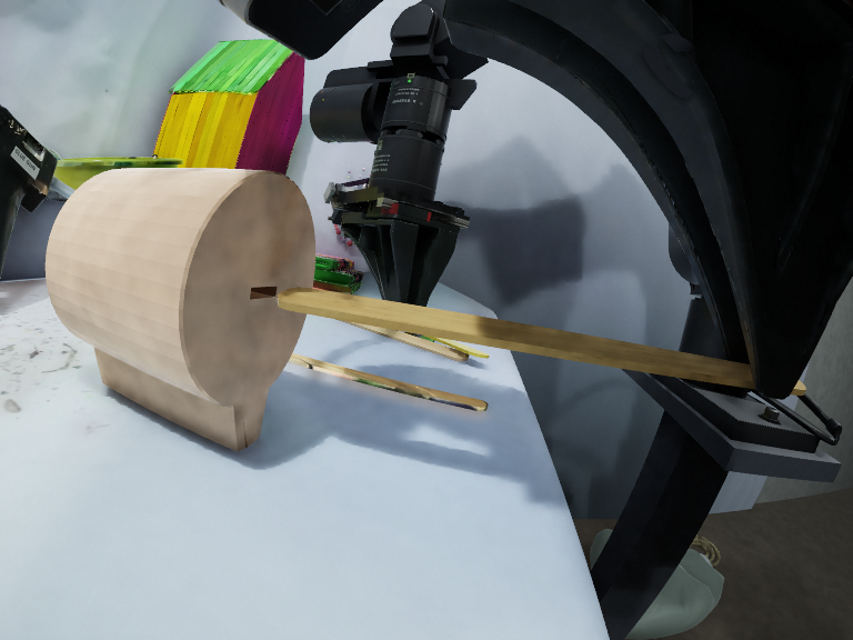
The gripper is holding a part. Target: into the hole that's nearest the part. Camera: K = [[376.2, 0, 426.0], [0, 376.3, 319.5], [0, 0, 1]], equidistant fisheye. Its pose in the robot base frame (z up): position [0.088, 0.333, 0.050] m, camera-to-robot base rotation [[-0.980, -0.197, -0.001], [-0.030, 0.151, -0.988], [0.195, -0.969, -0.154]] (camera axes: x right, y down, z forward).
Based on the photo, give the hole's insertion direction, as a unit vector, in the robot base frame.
[0.99, -0.11, 0.00]
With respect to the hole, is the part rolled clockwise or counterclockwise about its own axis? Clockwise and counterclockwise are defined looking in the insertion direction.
counterclockwise
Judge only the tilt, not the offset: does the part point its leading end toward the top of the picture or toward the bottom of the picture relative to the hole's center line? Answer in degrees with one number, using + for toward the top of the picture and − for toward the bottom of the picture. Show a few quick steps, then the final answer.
Leading end at (281, 295)
50 mm back along its center line: (502, 333)
If it were straight, that would be at (499, 344)
The difference has a component of 11.0 px toward the top of the picture
At about 4.86 px/mm, that's 11.0 / 4.86 = 2.3 mm
Its rear end leans asin(2.3 / 50) = 3° that way, so its leading end points toward the bottom of the picture
Final answer: -3
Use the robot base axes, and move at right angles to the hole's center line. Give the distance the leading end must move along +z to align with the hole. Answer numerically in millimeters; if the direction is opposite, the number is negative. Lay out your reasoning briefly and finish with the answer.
Move toward the bottom of the picture ≈ 0.2 mm, along [0.02, 0.18, -0.98]
Move to the far side ≈ 0.5 mm, along [-0.11, -0.98, -0.18]
z: 0.2 × -0.98 + 0.5 × -0.18 = -0.3 mm
Final answer: -0.3
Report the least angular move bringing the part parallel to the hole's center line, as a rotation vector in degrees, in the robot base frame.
[0, -3, 0]
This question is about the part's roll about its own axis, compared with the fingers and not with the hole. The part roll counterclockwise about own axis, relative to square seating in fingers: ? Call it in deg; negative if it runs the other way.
2
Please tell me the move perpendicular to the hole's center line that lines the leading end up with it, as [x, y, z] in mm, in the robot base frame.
[0.0, -0.4, -0.3]
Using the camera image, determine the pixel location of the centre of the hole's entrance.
(264, 292)
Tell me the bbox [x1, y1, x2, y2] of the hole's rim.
[249, 286, 277, 299]
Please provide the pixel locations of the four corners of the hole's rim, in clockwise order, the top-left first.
(251, 287), (277, 286), (275, 296), (249, 299)
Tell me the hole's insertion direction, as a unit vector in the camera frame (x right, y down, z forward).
[-0.97, -0.21, 0.11]
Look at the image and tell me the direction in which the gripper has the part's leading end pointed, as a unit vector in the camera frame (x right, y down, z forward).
[-0.98, -0.17, 0.12]
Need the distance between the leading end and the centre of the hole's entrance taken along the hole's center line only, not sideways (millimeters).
5.1 mm
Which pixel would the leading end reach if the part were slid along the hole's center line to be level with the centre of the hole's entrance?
(263, 291)
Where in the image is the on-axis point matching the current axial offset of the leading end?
(281, 296)
